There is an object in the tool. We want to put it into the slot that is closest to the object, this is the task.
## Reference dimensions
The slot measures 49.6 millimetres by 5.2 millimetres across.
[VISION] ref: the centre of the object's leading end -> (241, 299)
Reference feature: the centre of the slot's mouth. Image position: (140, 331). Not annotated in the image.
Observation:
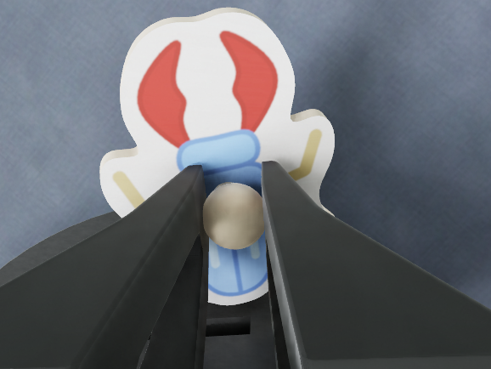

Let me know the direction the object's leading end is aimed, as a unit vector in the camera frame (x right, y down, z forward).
[0.14, 0.87, 0.46]
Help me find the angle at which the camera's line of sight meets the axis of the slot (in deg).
45°
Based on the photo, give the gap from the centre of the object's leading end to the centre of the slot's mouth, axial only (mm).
2.8 mm
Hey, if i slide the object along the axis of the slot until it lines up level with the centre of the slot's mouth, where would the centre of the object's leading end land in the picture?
(242, 308)
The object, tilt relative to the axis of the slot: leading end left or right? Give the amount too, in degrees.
0°
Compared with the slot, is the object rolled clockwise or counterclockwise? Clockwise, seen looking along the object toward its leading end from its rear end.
counterclockwise
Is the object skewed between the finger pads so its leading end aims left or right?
right
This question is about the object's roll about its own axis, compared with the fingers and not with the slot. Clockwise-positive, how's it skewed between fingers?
-13°
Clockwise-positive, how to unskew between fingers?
+13°
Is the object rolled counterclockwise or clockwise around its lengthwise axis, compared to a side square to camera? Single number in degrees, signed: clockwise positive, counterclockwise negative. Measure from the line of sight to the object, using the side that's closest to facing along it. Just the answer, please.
-6
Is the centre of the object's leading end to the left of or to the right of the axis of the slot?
right
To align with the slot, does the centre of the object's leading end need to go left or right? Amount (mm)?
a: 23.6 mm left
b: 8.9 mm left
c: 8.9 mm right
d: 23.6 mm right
a
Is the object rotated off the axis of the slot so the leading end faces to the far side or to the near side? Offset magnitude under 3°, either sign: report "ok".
ok
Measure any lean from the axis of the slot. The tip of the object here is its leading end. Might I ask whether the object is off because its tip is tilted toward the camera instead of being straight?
Yes
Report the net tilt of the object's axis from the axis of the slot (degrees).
2°
